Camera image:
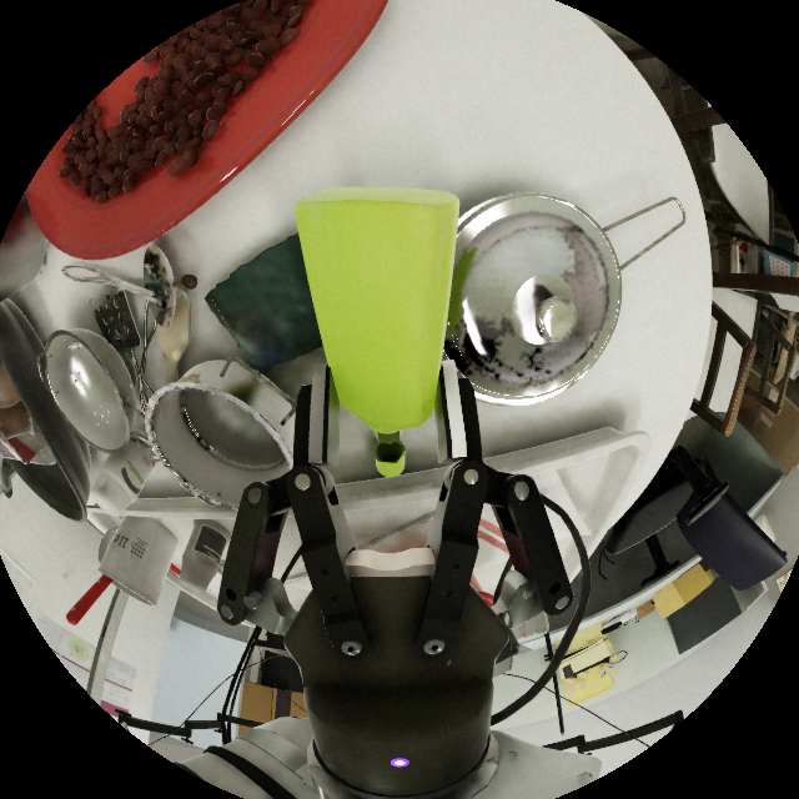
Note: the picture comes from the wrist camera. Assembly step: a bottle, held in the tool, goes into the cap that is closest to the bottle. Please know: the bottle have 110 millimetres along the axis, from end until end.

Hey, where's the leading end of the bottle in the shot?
(388, 431)
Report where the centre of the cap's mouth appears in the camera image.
(389, 451)
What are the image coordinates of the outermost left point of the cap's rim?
(375, 452)
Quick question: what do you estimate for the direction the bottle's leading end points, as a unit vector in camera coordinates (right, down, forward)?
[0.01, 0.62, 0.79]
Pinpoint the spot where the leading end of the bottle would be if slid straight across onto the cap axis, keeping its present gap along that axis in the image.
(386, 419)
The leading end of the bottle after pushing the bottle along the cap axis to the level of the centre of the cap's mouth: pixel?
(391, 463)
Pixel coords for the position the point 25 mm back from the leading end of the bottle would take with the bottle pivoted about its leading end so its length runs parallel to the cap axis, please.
(384, 397)
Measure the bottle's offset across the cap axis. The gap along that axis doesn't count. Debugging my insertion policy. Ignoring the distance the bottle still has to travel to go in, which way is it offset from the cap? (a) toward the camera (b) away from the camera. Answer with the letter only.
a
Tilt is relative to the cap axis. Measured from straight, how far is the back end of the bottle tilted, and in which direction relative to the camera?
6°, toward the camera
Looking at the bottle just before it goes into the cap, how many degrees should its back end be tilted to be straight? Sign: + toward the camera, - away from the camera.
-6°
